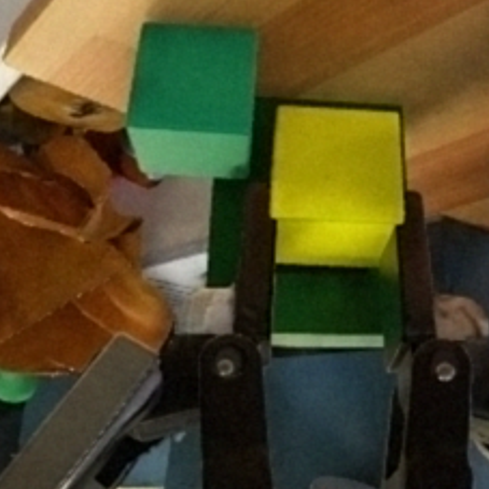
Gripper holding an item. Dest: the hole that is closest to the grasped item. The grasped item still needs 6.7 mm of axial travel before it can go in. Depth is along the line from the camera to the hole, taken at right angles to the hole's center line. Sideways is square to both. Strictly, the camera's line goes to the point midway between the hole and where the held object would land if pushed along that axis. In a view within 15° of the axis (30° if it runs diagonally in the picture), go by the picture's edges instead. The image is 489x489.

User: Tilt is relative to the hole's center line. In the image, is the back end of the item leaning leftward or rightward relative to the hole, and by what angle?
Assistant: Leftward, 5°

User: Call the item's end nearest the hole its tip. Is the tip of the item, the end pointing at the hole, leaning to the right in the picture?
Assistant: Yes

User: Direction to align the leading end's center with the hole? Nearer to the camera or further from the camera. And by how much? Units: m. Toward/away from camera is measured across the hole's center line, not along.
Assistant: Further, 0.0007 m

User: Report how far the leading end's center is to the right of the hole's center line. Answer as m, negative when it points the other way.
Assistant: -0.0001

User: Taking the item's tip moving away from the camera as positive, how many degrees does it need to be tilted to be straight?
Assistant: 4°

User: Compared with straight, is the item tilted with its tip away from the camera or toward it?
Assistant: It's tilted with its tip toward the camera.

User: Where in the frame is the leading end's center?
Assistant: (326, 214)

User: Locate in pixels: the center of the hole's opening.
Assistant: (324, 219)

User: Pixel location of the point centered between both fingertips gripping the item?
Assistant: (333, 204)

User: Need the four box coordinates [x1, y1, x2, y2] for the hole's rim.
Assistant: [266, 165, 381, 275]

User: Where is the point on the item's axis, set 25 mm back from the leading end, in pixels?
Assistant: (336, 170)

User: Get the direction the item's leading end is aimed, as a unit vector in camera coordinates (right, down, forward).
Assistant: [-0.07, 0.57, 0.82]

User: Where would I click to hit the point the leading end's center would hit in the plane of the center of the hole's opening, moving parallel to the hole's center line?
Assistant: (323, 221)

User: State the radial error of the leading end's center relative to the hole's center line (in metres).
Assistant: 0.0007 m
